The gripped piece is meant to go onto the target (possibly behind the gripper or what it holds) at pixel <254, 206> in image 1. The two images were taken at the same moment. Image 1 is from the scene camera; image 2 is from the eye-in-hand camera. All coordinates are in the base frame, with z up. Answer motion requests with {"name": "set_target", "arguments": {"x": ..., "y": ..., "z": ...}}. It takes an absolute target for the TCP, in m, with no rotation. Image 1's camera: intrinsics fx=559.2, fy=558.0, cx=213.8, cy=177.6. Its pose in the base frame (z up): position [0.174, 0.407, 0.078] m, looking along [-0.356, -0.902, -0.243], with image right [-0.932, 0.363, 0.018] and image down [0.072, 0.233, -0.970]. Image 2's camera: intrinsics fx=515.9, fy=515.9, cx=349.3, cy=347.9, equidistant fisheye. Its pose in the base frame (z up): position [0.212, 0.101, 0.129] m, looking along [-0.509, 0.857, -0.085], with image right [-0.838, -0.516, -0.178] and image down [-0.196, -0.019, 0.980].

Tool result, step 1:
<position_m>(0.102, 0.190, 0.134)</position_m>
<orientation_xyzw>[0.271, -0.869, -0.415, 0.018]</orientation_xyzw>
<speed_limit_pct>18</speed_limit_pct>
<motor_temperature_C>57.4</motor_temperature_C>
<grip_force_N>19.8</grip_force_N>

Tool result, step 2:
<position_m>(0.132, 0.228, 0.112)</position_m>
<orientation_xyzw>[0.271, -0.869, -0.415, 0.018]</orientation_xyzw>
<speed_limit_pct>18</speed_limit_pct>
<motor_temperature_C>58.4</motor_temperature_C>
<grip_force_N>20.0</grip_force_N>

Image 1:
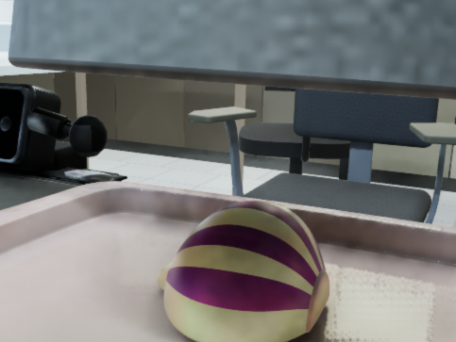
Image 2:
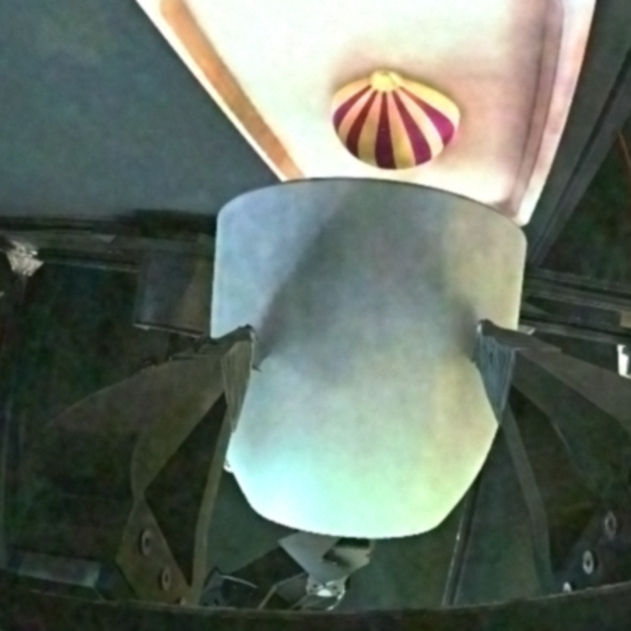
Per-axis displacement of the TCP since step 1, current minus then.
(0.030, 0.038, -0.022)
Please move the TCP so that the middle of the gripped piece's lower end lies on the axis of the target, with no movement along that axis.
{"name": "set_target", "arguments": {"x": 0.133, "y": 0.226, "z": 0.112}}
